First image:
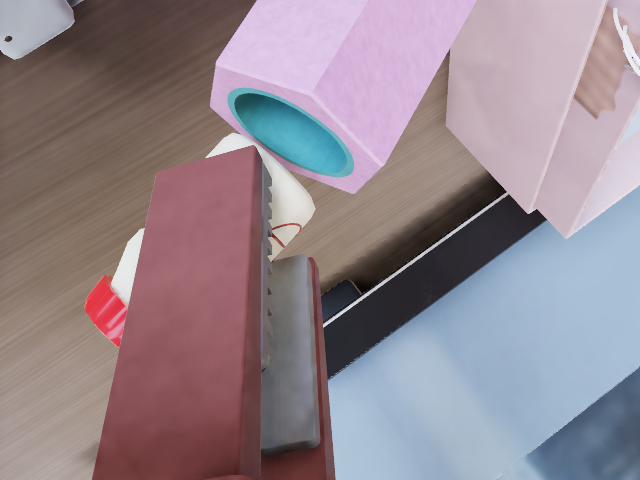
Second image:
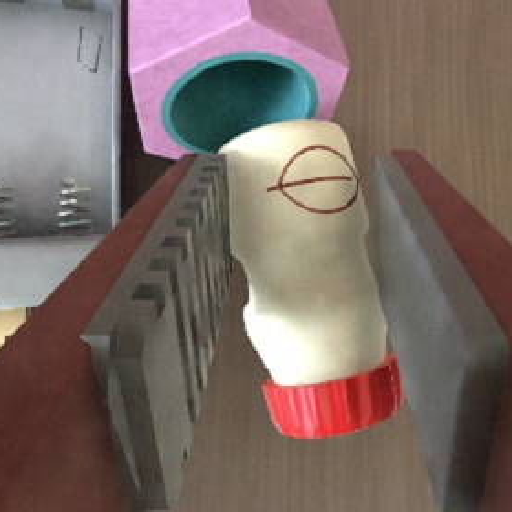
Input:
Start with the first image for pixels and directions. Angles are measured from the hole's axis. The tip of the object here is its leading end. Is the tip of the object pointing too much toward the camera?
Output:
Yes
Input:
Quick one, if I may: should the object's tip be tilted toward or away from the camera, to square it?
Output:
Away
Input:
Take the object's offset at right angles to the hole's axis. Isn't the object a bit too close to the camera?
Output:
No
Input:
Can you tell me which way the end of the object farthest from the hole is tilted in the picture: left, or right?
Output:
Left
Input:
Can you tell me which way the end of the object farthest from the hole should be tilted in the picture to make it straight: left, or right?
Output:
Right
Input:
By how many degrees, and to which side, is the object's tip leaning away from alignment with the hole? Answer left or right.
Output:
11 degrees, right
